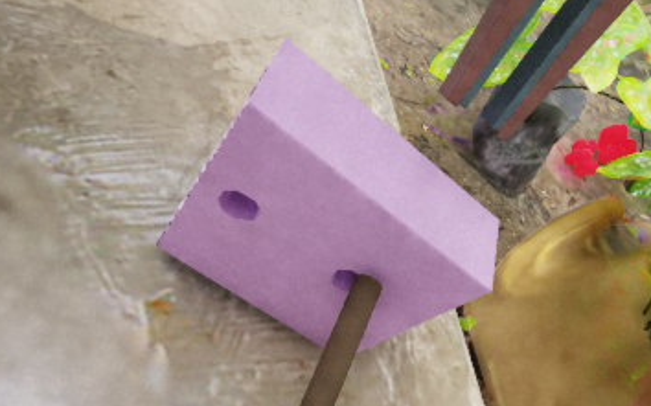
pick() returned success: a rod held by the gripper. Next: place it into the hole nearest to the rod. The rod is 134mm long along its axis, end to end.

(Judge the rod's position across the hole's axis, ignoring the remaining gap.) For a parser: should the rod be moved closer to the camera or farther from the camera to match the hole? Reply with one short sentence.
It should be moved farther from the camera.

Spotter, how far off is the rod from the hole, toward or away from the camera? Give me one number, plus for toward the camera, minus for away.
+5.1 mm

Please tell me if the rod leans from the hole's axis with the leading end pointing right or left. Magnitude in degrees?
Right, 6°

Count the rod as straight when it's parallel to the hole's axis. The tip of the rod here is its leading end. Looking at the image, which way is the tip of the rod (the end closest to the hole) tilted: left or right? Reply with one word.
right

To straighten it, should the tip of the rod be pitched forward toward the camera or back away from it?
The tip should be pitched back away from the camera.

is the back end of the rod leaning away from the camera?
yes
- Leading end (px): (368, 282)
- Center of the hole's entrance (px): (350, 282)
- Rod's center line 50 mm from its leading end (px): (325, 386)
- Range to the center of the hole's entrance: 21.5 cm
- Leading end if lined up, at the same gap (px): (349, 284)
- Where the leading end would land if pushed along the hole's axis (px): (369, 280)
